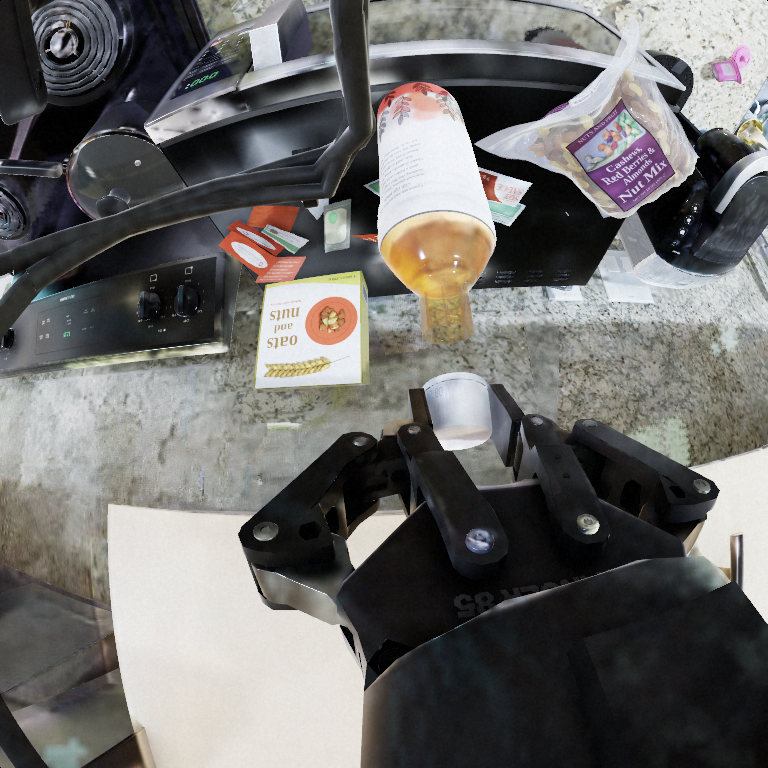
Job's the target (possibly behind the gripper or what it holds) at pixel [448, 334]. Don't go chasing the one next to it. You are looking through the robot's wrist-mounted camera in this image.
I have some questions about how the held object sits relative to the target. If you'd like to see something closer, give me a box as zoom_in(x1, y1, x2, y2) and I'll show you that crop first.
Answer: zoom_in(370, 280, 580, 490)
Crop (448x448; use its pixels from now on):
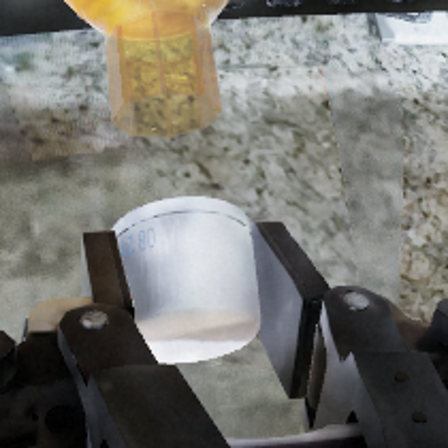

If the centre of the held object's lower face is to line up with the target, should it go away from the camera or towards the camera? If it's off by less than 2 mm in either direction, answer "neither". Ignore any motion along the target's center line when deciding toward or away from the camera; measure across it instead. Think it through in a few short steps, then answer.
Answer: Leading end at [179, 234], target at [166, 116]
Gap along the axis ≈ 28.8 mm
Pushed straight on, it lands at [165, 114]
Its miss has a component of 1.7 px towards the camera
Scale that way ≈ 1.87 px/mm
Offset = 1.7 / 1.87 = 0.9 mm
Answer: neither

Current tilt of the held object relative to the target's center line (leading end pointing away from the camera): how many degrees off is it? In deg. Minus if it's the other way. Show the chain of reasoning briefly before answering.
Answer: If it were straight, the held object would be seen about 73° from end-on
It's seen about 61° from end-on
Its back end leans 73 - 61 = 12° towards the camera, so its leading end points away from the camera
Answer: 12

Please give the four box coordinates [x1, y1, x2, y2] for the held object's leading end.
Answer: [109, 196, 249, 267]

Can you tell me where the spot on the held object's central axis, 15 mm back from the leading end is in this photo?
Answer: [186, 297]

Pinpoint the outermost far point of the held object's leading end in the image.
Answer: [183, 267]

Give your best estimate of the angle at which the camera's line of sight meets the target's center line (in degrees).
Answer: 65

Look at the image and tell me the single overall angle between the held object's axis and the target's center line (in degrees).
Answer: 13
